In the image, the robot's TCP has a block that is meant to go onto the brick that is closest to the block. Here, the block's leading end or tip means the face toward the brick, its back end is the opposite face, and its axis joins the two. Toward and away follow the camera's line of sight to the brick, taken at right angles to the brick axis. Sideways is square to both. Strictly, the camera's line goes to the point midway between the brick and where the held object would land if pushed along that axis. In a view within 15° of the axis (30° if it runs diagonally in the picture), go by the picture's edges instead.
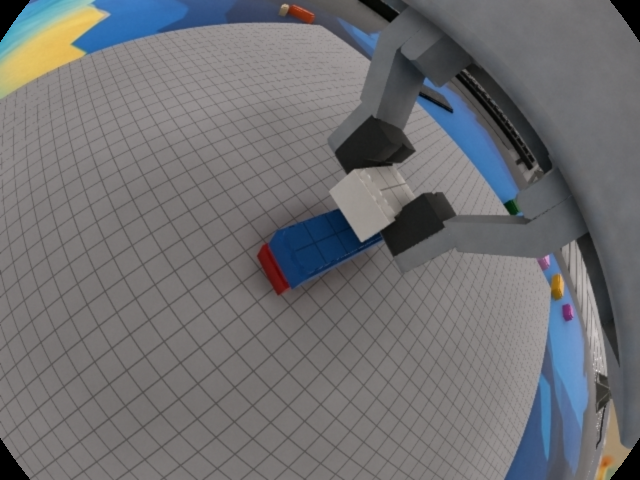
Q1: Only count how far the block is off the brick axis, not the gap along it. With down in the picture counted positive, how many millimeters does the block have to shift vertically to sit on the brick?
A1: 1.7 mm
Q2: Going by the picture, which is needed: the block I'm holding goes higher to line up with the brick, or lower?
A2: lower
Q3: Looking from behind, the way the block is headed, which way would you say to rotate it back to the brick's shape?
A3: Clockwise.
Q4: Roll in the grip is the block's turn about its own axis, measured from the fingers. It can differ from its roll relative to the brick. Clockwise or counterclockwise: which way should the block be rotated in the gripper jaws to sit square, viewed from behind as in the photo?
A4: Clockwise
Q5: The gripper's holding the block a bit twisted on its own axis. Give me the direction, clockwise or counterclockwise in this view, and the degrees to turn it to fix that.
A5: Clockwise, 8°
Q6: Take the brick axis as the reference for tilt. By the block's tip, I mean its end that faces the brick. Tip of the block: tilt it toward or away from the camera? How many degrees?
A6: Away, 16°
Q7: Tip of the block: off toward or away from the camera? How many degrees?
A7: Toward, 16°
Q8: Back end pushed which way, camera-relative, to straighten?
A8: Toward the camera.
